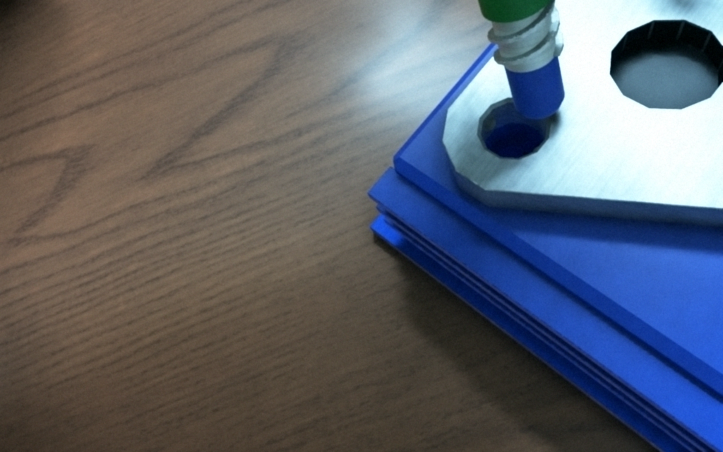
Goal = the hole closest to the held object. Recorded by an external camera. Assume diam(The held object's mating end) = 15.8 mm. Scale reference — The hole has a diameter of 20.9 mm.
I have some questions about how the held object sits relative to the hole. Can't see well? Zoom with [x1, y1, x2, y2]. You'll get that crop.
[410, 0, 660, 250]
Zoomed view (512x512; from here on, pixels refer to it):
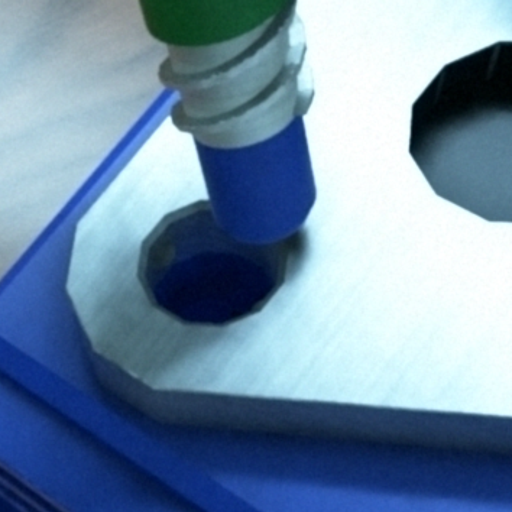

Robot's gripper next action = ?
Swing the held object's rear end 11 degrees to the right and 17 degrees nearer to the camera, pivoting on its lower end. Move the held object 9 mm to the left and 5 mm nearer to the camera. Then push it straight in.

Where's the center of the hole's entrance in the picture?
[211, 261]

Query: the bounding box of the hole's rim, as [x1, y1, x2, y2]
[141, 202, 283, 323]

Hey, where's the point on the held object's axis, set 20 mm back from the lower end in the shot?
[244, 114]

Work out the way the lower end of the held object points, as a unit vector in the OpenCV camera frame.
[0.39, 0.60, 0.70]

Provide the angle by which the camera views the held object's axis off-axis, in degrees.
49

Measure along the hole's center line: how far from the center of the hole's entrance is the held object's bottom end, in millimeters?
4 mm

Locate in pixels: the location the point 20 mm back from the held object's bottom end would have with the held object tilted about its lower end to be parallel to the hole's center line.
[271, 141]

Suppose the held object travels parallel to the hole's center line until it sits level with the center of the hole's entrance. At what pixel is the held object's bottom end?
[266, 230]

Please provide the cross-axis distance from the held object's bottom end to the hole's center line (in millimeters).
10
